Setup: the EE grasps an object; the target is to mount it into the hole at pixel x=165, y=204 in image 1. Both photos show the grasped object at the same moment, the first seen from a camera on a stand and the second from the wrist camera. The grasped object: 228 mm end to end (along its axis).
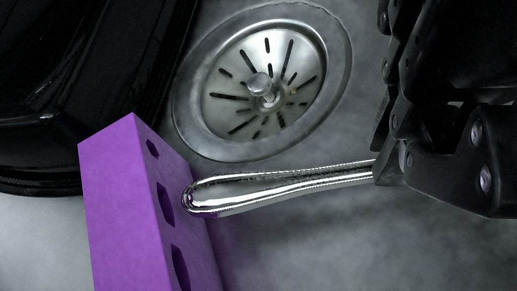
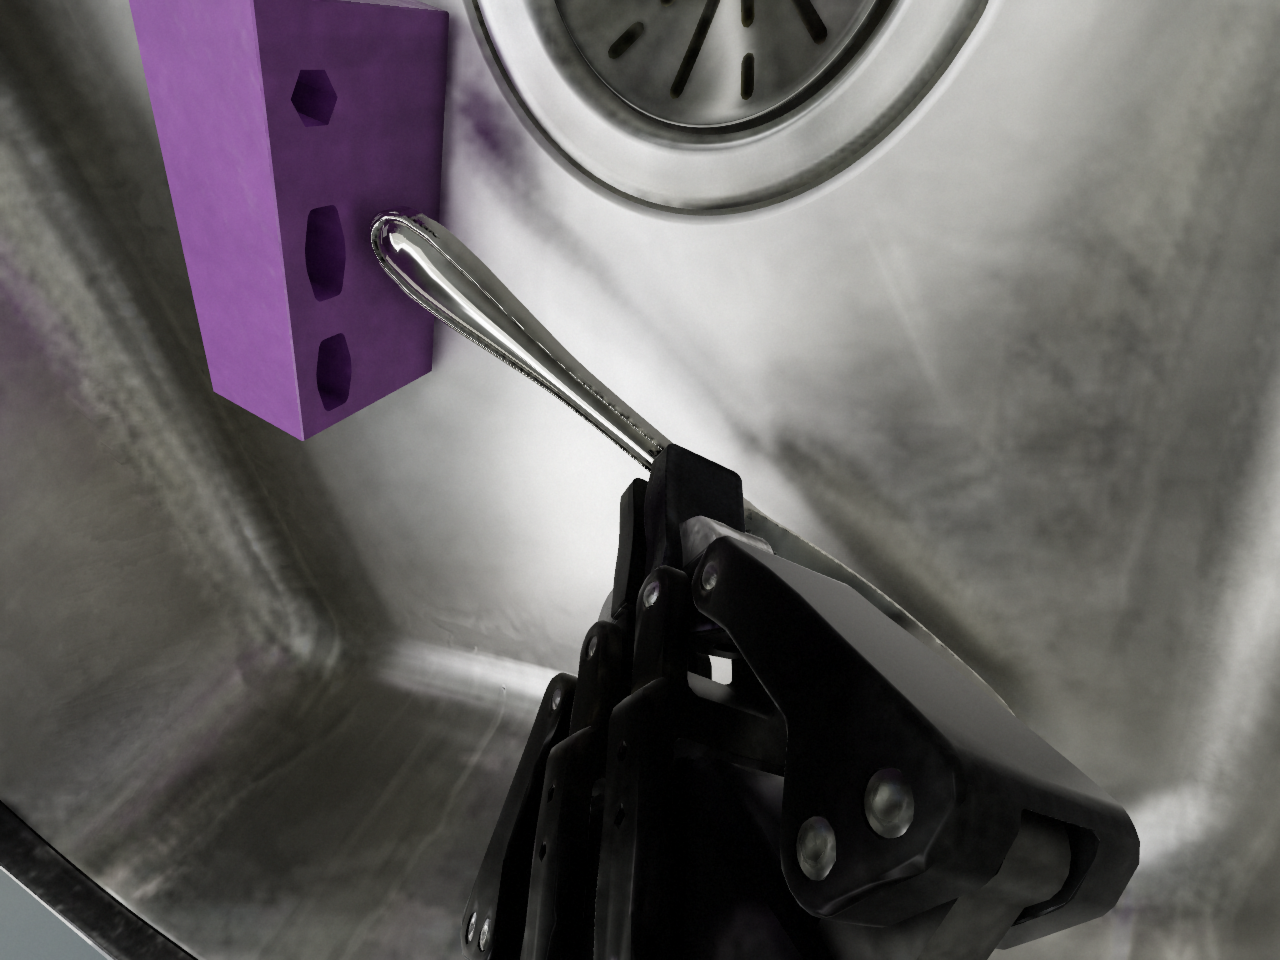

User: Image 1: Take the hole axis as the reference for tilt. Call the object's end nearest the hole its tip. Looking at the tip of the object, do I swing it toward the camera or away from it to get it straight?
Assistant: Toward
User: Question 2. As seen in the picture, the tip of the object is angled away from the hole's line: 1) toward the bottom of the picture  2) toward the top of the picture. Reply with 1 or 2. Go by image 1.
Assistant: 2
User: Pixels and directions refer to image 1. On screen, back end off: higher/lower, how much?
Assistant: Lower, 18°
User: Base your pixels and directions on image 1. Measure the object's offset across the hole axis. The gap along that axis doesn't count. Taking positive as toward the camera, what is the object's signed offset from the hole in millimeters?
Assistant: -14.5 mm
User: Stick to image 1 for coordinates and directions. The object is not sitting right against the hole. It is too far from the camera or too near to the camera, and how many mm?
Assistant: Too far from the camera, by 14.5 mm.
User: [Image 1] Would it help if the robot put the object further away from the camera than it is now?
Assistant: No
